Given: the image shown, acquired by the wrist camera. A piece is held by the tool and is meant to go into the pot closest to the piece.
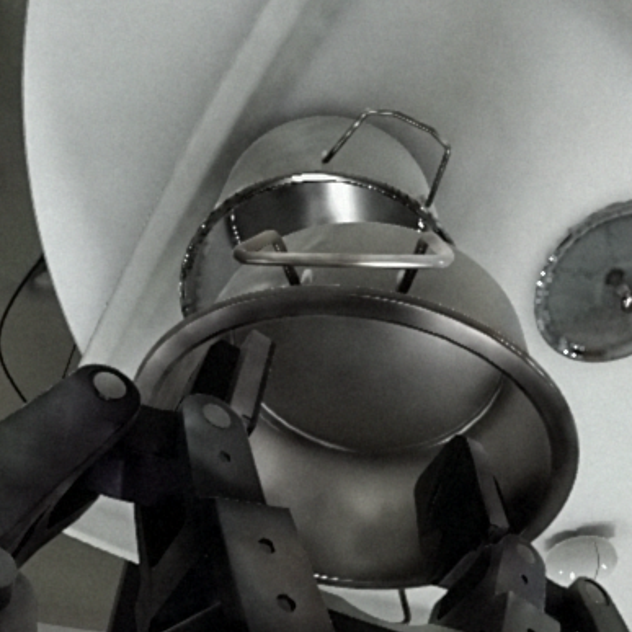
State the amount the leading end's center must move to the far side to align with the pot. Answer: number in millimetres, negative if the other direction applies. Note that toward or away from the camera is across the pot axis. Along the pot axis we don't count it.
8.2
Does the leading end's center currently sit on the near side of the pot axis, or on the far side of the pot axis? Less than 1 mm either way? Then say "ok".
near side
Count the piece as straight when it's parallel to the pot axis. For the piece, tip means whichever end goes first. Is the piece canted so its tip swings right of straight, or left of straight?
Right
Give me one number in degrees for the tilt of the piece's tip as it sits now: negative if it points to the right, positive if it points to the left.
-8°
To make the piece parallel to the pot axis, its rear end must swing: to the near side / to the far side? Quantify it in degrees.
1° to the far side
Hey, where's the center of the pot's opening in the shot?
(321, 308)
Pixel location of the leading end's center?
(366, 355)
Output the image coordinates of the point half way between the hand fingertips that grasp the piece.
(350, 404)
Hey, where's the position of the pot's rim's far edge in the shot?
(324, 405)
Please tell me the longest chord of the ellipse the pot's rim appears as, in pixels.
269
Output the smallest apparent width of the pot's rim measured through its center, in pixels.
219
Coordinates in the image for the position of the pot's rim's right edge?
(457, 305)
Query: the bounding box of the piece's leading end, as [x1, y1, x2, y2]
[222, 220, 518, 454]
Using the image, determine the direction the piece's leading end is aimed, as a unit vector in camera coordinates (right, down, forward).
[0.13, -0.42, 0.90]
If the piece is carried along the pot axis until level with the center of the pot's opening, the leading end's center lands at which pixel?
(362, 287)
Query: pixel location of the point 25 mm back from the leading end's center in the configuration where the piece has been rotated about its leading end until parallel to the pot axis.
(370, 420)
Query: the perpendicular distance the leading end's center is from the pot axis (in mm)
15.8
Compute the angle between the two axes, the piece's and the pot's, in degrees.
8
